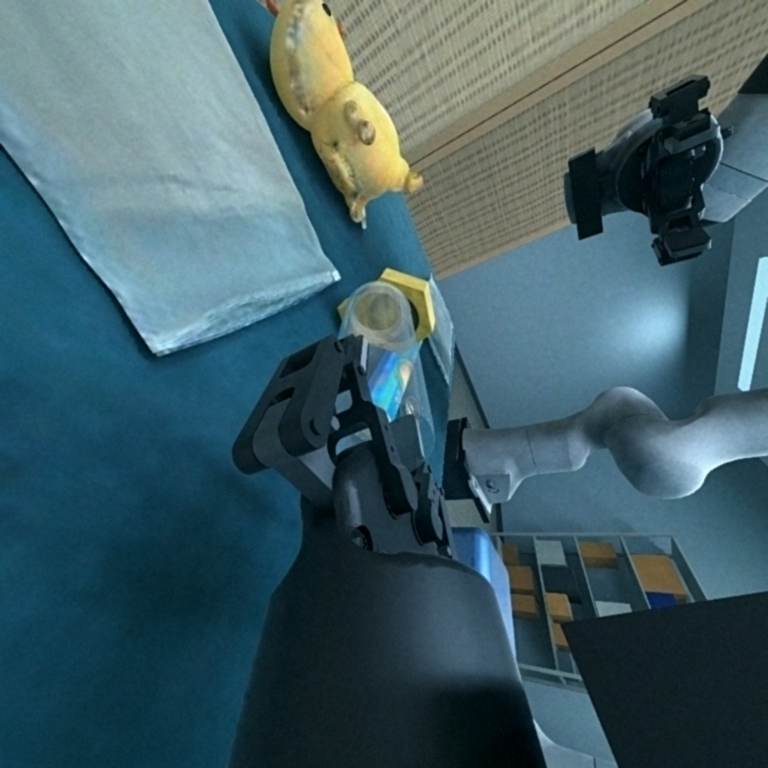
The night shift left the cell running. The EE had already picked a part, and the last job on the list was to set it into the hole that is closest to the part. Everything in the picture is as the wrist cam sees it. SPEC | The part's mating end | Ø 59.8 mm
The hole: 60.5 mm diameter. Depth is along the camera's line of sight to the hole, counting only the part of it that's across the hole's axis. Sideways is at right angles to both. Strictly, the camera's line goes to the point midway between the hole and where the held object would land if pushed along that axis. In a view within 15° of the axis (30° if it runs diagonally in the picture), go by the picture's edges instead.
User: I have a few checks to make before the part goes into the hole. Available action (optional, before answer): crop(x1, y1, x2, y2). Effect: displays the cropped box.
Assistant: crop(250, 220, 470, 440)
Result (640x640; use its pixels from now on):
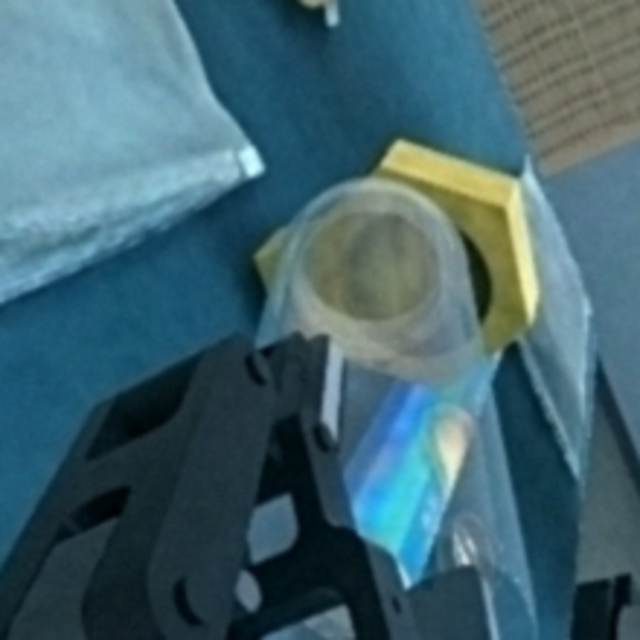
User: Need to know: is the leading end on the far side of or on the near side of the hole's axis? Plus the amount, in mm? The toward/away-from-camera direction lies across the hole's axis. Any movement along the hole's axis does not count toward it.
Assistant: 6.8 mm to the near side
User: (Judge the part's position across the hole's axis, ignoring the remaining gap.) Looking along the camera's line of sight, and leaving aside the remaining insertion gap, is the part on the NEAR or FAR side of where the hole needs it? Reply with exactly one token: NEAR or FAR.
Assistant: NEAR
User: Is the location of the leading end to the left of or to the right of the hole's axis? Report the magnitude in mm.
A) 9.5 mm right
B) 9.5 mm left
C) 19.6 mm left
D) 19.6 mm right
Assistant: C
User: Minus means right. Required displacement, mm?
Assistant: -19.6 mm
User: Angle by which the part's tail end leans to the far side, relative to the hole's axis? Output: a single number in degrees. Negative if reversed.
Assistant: -7
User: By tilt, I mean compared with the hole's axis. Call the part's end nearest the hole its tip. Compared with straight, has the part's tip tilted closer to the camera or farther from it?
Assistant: Farther from the camera.
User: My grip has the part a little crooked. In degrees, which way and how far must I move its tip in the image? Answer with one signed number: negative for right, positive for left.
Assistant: -12°
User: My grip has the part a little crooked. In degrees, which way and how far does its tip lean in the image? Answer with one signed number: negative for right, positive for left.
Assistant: 12°
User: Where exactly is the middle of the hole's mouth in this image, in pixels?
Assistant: (413, 288)
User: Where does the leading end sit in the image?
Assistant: (372, 255)
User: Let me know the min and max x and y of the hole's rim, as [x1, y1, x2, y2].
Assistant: [338, 211, 491, 357]
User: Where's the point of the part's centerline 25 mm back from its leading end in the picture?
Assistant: (372, 283)
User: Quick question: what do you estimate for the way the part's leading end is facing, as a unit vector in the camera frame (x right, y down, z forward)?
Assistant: [-0.01, -0.61, 0.79]
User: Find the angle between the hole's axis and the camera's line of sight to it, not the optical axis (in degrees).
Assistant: 28
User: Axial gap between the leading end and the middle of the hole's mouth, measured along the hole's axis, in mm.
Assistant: 6.8 mm
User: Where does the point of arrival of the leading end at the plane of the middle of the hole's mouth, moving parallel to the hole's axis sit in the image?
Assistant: (377, 247)
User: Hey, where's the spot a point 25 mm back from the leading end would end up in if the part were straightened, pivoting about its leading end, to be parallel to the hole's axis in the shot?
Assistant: (354, 283)
